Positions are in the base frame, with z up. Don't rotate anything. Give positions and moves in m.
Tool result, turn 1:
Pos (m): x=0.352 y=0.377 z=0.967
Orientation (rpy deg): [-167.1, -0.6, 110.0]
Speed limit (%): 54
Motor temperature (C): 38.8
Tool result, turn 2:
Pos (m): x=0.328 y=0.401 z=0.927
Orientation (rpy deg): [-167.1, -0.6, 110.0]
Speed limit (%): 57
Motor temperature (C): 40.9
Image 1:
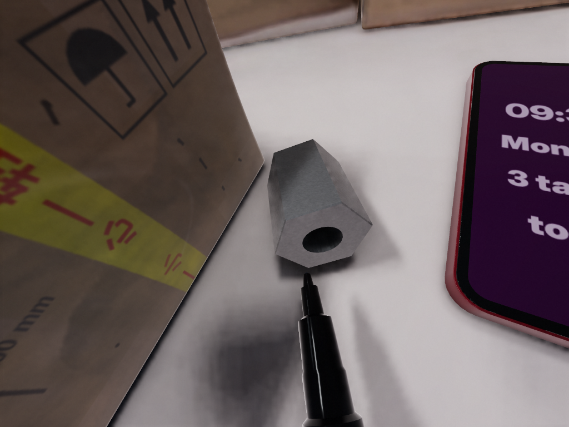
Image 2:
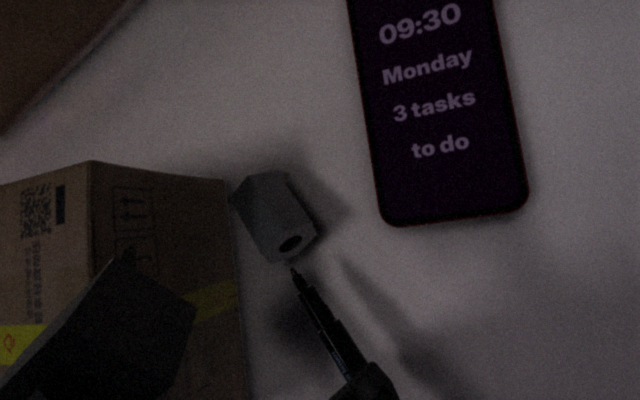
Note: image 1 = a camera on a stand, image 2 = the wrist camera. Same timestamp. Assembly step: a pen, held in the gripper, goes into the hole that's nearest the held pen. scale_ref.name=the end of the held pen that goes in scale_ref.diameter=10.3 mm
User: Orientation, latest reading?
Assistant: [-167.1, -0.6, 110.0]
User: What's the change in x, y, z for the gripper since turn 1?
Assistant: x=-0.024 y=0.024 z=-0.040
